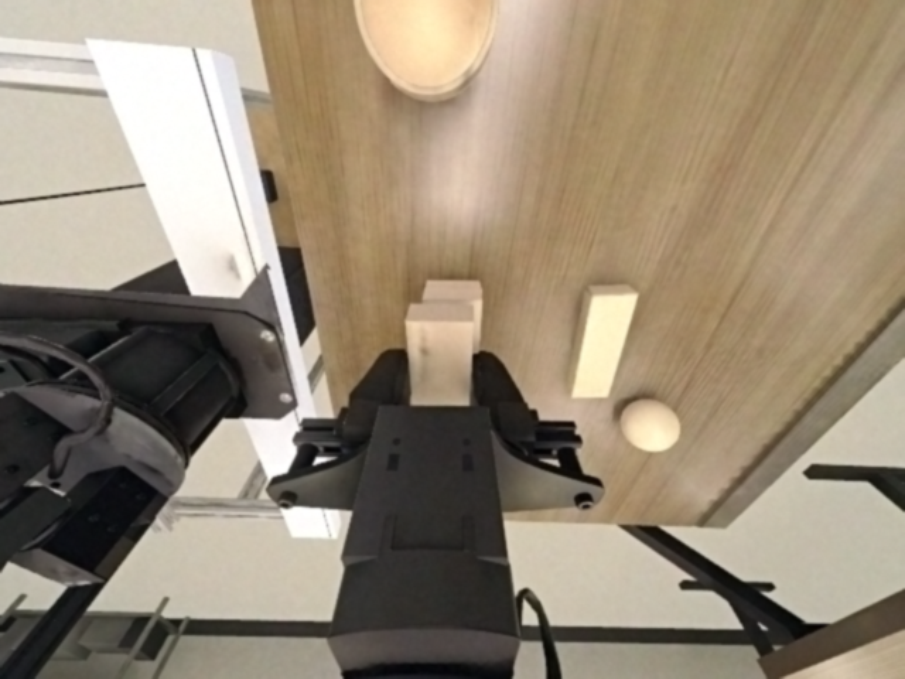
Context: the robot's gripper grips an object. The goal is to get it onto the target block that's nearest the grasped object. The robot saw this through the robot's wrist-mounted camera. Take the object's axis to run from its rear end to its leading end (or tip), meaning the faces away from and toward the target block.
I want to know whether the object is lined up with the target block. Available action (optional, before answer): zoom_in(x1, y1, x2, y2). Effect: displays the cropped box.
zoom_in(320, 230, 510, 420)
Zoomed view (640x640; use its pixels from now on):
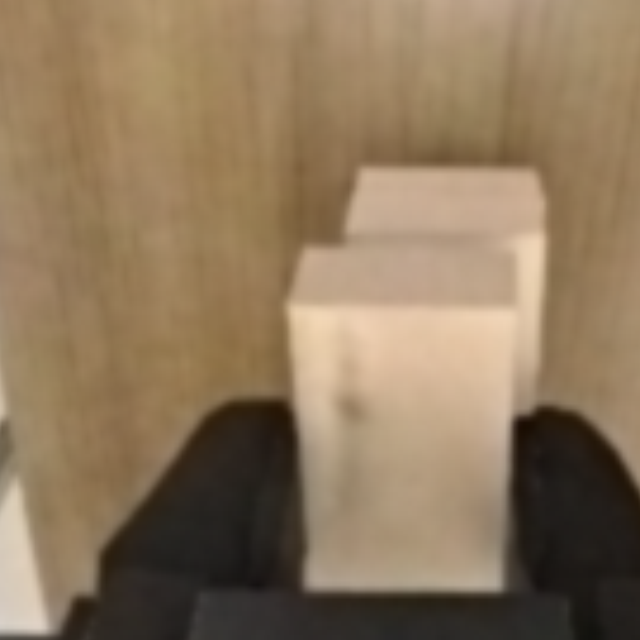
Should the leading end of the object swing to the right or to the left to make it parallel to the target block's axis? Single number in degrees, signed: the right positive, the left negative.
0
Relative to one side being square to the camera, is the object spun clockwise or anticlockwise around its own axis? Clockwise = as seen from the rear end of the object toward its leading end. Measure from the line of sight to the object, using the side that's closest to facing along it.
Anticlockwise
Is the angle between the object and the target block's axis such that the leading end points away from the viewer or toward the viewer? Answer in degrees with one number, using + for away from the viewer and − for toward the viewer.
0
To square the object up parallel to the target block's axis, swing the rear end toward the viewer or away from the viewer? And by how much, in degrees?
0 deg
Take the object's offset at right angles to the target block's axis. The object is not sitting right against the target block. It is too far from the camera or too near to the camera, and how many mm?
Too near to the camera, by 6.0 mm.
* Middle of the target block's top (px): (444, 405)
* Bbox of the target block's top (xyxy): [341, 232, 548, 546]
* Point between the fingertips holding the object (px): (408, 456)
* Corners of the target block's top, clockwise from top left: (341, 232), (548, 232), (529, 546), (358, 546)
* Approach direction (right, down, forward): [0.00, -0.55, 0.83]
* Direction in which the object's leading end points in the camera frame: [0.00, -0.56, 0.83]
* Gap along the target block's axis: 15.6 mm
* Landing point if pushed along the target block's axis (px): (411, 373)
